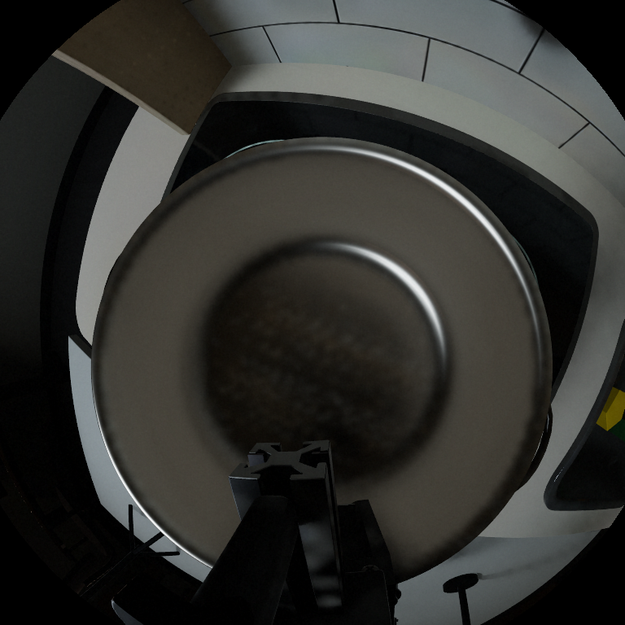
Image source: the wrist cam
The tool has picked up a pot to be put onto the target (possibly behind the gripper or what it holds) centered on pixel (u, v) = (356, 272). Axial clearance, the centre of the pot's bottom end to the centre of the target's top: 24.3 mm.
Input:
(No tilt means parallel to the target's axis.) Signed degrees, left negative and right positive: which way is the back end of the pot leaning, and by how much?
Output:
+6.5°
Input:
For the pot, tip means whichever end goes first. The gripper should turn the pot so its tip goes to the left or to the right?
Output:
So the tip goes to the right.
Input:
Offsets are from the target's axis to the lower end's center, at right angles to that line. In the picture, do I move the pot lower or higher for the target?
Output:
Move it higher in the picture.
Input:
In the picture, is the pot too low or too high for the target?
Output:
It's too low in the picture.
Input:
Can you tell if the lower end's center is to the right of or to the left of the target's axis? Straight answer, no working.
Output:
left
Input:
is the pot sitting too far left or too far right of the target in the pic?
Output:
too far left
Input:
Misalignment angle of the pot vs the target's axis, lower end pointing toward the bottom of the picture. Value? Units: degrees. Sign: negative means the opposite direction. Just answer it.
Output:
15.9
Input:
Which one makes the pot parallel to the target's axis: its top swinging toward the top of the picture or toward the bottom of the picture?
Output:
down
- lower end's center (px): (317, 367)
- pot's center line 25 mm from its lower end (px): (309, 368)
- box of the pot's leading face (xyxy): [203, 248, 440, 484]
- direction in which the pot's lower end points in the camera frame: [0.11, 0.20, 0.97]
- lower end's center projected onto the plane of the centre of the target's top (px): (327, 353)
